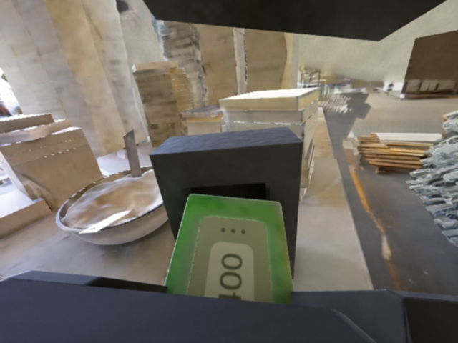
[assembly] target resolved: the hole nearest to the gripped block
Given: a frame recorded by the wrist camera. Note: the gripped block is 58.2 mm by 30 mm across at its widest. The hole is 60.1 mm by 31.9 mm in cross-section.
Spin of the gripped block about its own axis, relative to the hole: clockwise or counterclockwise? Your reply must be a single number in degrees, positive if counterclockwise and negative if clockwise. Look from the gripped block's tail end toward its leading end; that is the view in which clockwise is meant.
-10
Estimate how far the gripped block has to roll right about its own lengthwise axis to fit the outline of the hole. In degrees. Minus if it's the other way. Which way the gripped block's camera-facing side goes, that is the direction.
-10
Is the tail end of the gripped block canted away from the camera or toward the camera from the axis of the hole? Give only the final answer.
away
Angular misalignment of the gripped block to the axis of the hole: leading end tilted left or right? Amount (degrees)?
right, 1°
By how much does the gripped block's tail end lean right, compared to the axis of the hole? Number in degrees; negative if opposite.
-1
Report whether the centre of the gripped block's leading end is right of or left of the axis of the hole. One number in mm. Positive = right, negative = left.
4.7
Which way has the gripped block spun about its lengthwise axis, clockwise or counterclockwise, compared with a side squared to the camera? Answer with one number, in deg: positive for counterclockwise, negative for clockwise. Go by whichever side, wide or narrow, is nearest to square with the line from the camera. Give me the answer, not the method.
-2
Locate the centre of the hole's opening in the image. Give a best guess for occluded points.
(226, 204)
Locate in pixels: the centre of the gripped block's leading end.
(233, 209)
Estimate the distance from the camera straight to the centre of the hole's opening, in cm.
13.6 cm
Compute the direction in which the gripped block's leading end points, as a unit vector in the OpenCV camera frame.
[0.07, -0.72, 0.69]
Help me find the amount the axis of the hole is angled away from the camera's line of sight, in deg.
36°
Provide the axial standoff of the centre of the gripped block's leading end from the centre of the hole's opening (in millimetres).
5.0 mm
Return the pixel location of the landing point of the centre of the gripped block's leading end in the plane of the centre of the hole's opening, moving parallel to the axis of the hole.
(233, 205)
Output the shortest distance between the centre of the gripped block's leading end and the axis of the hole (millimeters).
4.7 mm
